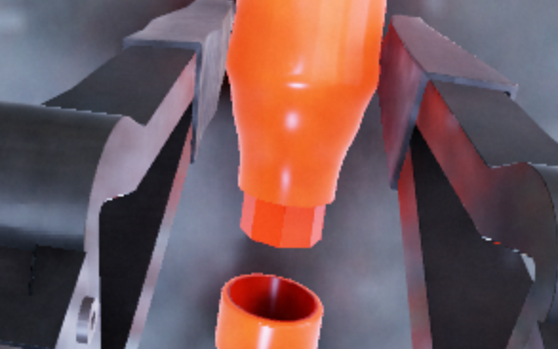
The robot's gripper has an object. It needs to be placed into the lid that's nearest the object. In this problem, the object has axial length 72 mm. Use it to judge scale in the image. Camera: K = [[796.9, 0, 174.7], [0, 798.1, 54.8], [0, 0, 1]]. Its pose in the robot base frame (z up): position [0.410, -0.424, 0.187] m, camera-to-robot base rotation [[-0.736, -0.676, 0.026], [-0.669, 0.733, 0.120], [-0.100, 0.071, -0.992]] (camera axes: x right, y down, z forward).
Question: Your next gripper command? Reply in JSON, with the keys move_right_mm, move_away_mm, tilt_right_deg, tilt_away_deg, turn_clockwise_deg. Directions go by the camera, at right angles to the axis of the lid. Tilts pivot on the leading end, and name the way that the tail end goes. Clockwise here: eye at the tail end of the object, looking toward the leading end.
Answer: {"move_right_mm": 0.4, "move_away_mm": -2.1, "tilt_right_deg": 1, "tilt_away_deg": -2, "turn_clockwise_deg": 0}

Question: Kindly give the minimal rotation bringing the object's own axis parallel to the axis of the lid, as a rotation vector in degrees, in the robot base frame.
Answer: [-1, -1, -1]

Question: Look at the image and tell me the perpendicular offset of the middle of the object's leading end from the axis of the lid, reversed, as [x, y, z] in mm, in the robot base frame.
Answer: [-0.3, 0.1, 2.1]

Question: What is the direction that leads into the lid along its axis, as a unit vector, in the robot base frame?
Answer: [-0.57, 0.81, -0.12]

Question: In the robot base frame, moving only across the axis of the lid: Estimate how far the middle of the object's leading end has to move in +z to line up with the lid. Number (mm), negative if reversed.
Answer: 2
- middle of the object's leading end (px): (280, 232)
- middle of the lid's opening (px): (272, 297)
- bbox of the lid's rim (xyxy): [229, 276, 315, 320]
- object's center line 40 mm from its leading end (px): (306, 34)
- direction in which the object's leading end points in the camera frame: [-0.10, 0.98, 0.17]
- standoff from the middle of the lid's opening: 13 mm
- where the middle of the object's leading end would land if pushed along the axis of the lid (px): (271, 292)
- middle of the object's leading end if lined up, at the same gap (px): (281, 237)
